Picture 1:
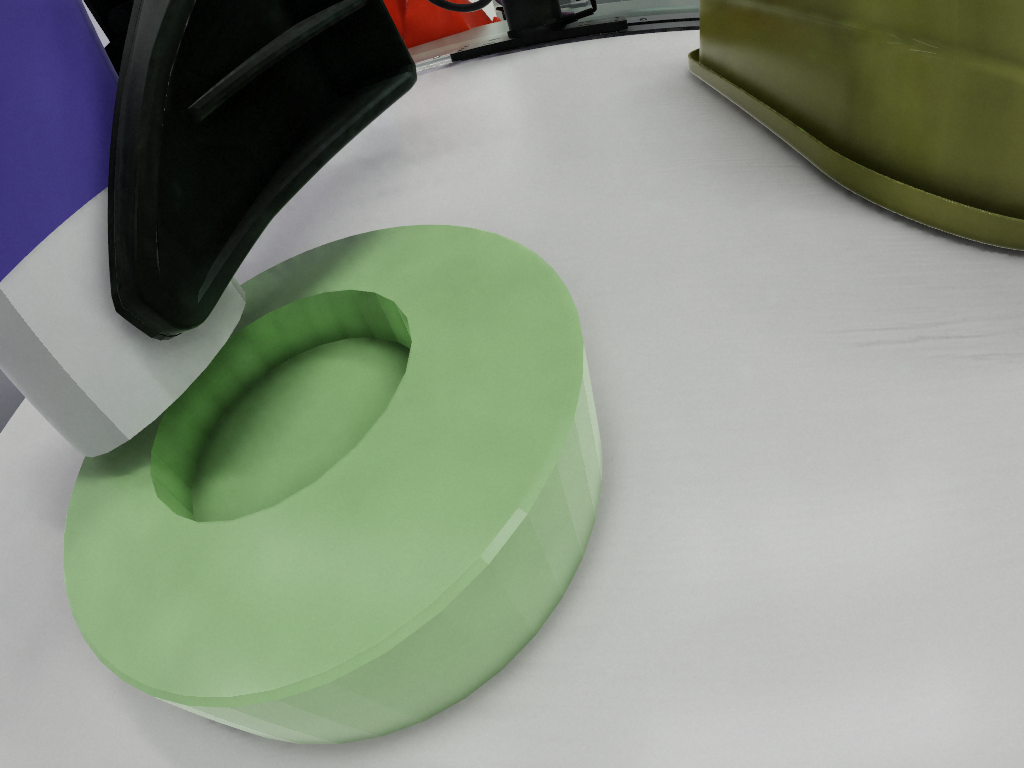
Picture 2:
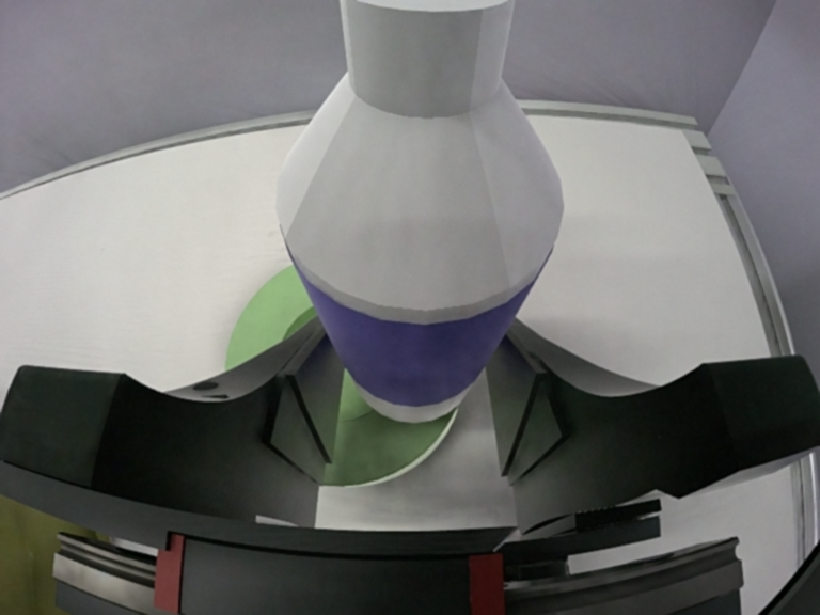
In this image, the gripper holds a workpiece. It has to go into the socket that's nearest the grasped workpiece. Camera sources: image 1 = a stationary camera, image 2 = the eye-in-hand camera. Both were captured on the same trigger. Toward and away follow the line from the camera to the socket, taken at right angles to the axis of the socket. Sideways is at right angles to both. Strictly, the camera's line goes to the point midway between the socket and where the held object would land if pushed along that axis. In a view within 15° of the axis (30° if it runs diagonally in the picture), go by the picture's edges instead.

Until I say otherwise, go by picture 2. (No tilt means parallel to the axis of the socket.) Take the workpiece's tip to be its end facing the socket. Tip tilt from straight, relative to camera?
2.0° away from the camera.

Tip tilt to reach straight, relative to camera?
2.0° toward the camera.

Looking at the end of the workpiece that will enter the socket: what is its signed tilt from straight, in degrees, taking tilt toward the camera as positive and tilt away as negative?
-2.0°

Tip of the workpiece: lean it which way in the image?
Right

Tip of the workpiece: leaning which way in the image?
Left

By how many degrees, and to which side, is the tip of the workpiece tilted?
3.7° to the left

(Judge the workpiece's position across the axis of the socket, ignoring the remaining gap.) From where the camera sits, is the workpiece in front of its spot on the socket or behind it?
in front

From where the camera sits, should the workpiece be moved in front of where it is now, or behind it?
behind

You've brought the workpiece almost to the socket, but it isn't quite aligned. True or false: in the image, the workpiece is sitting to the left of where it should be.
False

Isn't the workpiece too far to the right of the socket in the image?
Yes

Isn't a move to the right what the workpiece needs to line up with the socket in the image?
No
